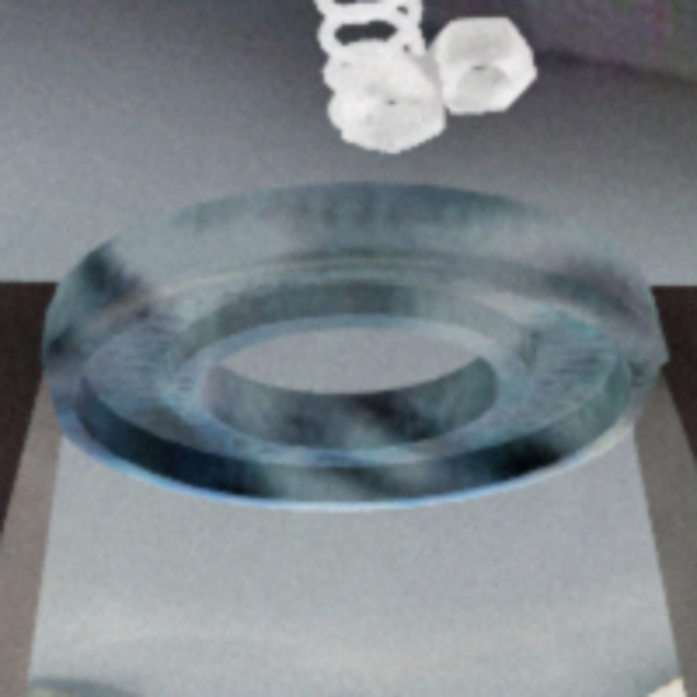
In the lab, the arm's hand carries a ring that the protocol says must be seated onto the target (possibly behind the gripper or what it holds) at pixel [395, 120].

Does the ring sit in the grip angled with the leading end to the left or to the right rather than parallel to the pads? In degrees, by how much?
1° left

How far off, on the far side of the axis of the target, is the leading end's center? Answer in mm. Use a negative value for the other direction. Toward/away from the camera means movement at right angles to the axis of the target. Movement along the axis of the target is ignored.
-1.9

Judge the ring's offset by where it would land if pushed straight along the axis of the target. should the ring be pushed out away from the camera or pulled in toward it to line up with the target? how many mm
pushed out away from the camera, 1.9 mm

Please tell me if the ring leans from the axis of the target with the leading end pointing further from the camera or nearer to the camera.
nearer

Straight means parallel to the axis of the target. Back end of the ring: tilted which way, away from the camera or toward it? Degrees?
Away from the camera, 8°

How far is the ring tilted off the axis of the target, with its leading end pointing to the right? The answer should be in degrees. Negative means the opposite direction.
4

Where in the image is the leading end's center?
(348, 334)

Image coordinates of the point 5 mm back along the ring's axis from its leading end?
(350, 393)

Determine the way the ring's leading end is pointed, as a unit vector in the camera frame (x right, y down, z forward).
[0.00, -0.84, 0.55]

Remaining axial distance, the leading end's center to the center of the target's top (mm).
23.1 mm

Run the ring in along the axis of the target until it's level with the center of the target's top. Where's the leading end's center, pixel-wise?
(324, 114)

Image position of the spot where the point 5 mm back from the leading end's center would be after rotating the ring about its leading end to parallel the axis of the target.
(354, 388)

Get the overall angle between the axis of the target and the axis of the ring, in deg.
9
